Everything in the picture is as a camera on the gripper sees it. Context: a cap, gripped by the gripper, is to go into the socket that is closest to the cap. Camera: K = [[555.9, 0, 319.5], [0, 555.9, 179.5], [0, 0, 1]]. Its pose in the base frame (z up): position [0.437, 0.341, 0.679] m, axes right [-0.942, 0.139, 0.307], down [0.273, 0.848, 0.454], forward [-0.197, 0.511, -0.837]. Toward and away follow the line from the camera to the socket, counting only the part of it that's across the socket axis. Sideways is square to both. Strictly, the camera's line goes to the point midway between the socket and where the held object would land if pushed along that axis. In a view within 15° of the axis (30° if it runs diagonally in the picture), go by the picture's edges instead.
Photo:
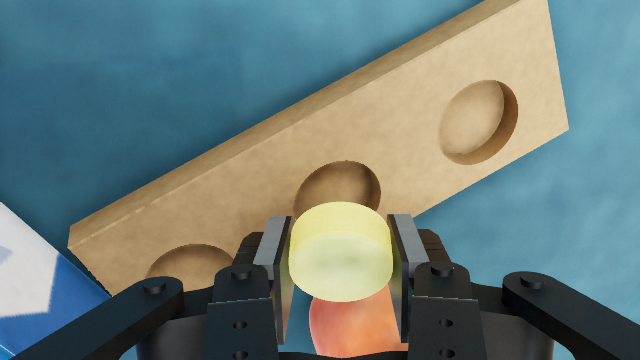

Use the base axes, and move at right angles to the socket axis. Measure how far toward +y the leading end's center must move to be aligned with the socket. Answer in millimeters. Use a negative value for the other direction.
1.3

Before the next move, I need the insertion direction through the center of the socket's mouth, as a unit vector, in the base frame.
[0.00, 0.00, -1.00]

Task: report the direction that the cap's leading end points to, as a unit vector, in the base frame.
[-0.36, -0.16, -0.92]

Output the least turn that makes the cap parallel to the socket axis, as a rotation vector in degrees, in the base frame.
[9, -21, 0]

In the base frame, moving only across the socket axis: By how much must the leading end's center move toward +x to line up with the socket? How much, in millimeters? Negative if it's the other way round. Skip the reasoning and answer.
-5.8

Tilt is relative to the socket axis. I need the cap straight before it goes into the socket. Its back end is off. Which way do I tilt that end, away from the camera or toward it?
Toward the camera.

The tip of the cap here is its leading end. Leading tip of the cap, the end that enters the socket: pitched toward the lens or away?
Toward the lens

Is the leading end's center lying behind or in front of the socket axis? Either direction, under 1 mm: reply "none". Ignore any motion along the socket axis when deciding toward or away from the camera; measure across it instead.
In front

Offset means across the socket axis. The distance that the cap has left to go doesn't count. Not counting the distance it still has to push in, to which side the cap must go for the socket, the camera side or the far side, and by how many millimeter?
To the far side, 3.2 mm.

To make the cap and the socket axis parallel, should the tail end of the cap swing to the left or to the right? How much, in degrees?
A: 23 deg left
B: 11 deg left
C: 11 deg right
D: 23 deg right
D
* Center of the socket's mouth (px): (338, 202)
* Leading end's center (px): (340, 235)
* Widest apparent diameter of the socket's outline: 93 px
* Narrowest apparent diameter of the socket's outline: 75 px
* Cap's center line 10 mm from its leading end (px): (340, 261)
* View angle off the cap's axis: 46 deg
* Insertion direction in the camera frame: [-0.31, -0.45, 0.84]
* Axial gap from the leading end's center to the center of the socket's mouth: 19.0 mm
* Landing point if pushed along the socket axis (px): (321, 204)
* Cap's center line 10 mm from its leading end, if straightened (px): (352, 254)
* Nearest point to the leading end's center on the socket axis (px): (359, 233)
